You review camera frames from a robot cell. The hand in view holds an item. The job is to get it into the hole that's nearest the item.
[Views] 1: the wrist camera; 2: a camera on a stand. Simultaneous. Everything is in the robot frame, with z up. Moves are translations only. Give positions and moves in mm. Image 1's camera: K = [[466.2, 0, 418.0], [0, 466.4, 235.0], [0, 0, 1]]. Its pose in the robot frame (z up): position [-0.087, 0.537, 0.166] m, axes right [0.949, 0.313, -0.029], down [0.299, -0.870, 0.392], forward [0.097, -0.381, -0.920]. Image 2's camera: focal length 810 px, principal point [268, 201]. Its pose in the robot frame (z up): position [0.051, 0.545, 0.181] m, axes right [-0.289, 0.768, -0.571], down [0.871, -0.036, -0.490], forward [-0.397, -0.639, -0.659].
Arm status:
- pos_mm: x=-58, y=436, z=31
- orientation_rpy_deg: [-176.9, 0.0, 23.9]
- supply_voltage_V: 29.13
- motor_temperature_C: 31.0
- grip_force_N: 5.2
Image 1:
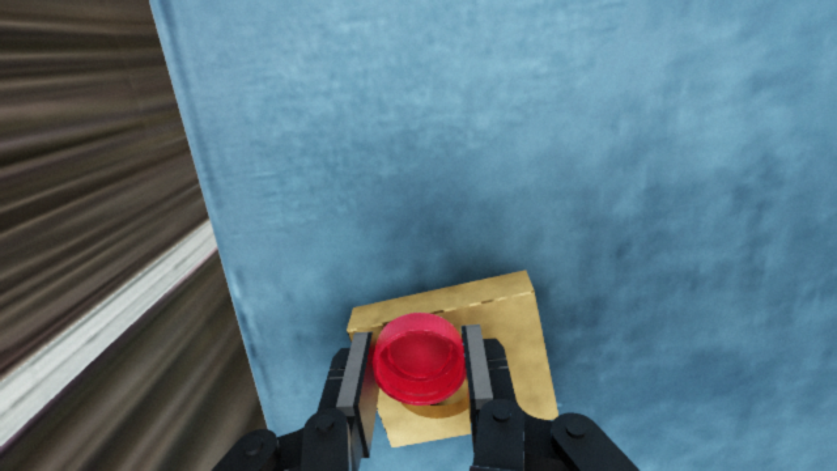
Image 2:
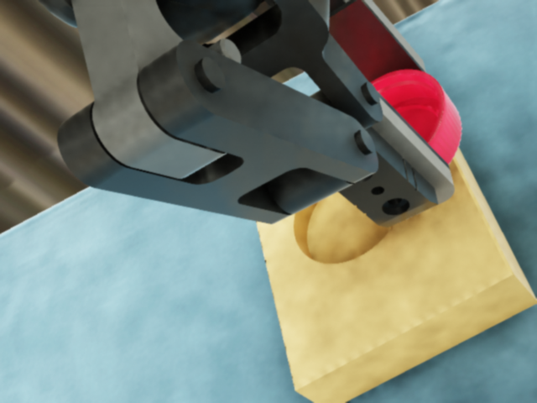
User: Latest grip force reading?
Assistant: 5.2 N
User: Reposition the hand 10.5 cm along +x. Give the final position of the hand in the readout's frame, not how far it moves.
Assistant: x=47, y=436, z=31
